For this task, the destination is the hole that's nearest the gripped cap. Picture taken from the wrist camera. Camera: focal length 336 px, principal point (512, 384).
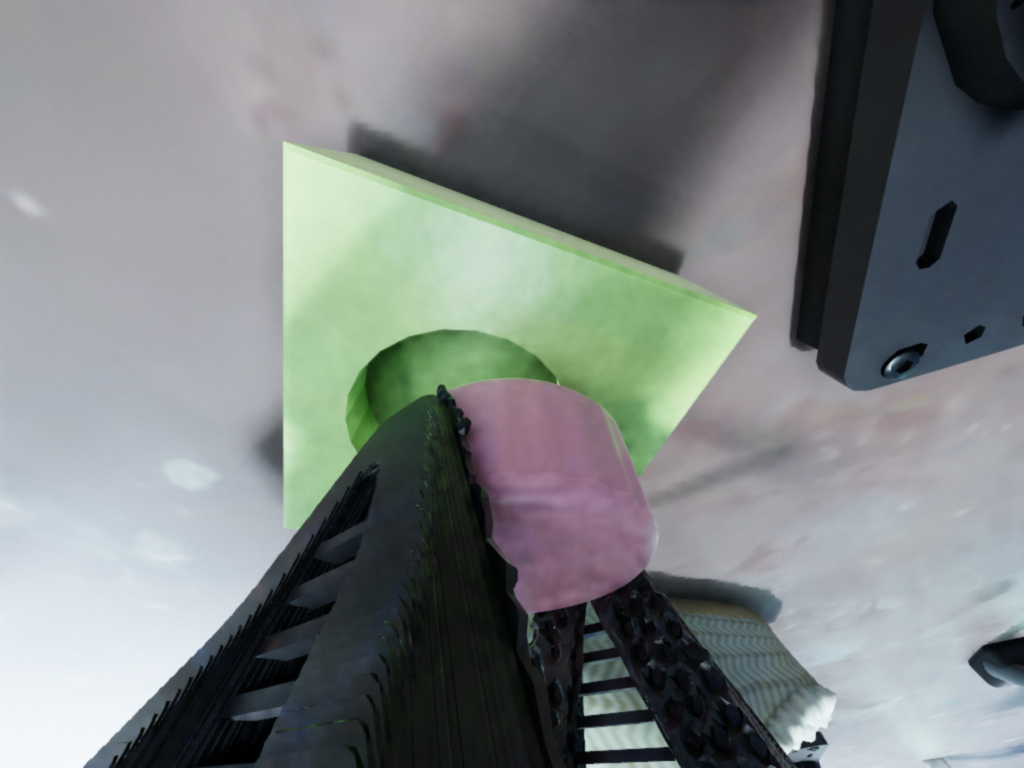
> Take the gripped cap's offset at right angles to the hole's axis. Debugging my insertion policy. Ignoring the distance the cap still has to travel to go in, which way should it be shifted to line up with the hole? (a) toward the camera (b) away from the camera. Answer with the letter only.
a
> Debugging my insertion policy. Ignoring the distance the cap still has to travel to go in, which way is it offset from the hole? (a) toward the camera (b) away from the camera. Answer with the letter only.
b
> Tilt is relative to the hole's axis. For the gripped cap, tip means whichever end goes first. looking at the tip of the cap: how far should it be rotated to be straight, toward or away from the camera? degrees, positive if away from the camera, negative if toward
+9.6°
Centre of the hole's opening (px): (460, 431)
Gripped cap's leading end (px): (506, 458)
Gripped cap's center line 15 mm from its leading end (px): (509, 518)
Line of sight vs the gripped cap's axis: 53.6°
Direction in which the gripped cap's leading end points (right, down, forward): [-0.05, -0.66, 0.75]
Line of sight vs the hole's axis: 39.6°
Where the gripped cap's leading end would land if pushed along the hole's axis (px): (505, 437)
